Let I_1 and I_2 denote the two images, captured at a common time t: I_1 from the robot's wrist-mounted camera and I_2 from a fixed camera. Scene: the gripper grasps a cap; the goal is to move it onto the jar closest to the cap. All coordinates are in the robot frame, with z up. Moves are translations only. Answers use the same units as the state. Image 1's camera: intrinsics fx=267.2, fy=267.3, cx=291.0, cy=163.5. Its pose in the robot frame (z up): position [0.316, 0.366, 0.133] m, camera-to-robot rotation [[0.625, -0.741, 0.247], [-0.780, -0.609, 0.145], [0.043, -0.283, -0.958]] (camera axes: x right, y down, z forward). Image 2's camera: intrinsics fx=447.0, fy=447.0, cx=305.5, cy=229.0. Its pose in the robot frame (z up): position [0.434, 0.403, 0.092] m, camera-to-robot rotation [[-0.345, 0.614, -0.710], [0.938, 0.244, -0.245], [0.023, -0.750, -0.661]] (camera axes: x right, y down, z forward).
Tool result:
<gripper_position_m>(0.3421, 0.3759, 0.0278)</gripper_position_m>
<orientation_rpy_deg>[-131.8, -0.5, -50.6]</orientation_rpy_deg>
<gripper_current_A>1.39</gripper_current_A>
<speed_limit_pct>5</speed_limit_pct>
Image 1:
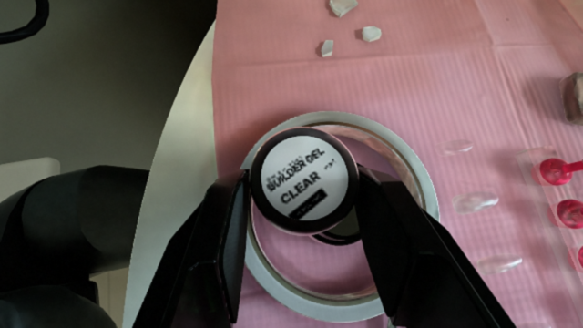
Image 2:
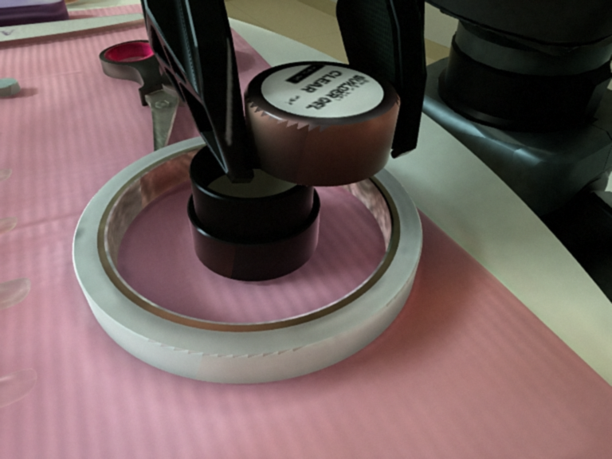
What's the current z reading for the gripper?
0.0278 m

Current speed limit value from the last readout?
5%

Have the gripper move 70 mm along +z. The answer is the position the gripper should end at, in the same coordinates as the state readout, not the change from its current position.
(0.3421, 0.3759, 0.0978)

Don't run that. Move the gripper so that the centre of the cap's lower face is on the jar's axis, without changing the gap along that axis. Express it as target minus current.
(0.0077, -0.0154, 0.0000)
